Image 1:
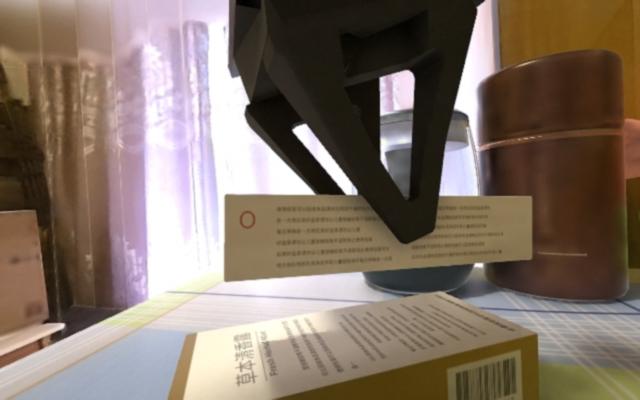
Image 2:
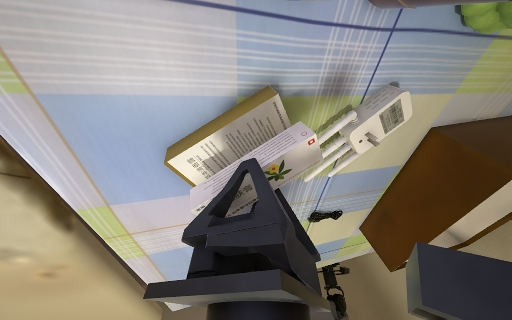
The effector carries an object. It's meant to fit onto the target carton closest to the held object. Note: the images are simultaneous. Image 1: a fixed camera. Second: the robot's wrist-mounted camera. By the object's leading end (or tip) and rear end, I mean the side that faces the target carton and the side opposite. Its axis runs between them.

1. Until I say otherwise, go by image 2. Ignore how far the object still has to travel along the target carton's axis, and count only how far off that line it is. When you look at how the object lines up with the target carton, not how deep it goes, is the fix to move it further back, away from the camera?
No
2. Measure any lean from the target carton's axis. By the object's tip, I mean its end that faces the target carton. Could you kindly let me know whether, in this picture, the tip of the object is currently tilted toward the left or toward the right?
The tip is tilted toward the left.
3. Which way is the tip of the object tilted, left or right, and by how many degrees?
Left, 3 degrees
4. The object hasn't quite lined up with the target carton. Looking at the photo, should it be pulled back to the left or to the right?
It should be pulled back to the left.
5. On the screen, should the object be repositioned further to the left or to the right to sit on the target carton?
It should be repositioned further to the left.
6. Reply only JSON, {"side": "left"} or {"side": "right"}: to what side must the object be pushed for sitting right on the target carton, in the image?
{"side": "left"}
